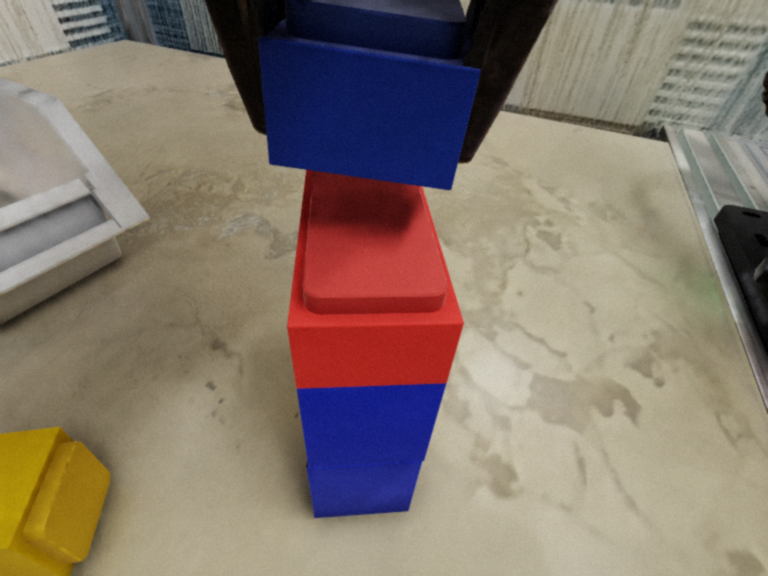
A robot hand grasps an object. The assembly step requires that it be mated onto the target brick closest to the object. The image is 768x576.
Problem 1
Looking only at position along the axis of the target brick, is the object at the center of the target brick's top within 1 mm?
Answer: No
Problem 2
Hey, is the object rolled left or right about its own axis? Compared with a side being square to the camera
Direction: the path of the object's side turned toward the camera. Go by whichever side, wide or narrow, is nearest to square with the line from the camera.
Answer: Left
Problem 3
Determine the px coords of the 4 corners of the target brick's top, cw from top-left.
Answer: (314, 149), (410, 151), (452, 294), (299, 297)
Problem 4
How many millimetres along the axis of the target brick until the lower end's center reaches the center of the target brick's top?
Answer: 15.5 mm
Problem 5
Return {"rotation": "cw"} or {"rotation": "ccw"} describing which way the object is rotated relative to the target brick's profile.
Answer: {"rotation": "cw"}
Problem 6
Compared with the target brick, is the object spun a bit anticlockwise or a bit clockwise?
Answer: clockwise
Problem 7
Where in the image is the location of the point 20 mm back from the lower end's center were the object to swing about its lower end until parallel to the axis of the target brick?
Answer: (374, 24)
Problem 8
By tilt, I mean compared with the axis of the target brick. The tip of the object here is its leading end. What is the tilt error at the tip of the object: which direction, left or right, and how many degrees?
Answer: Left, 3°
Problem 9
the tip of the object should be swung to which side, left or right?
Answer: right
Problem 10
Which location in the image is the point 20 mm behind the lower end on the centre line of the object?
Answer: (380, 25)
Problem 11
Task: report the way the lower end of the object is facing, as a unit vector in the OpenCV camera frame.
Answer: [-0.11, 0.73, 0.68]
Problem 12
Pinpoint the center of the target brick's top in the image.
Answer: (368, 206)
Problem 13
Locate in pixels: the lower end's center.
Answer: (370, 140)
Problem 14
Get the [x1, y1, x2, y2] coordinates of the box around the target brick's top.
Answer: [299, 149, 452, 297]
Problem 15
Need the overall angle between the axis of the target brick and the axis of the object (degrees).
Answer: 3°
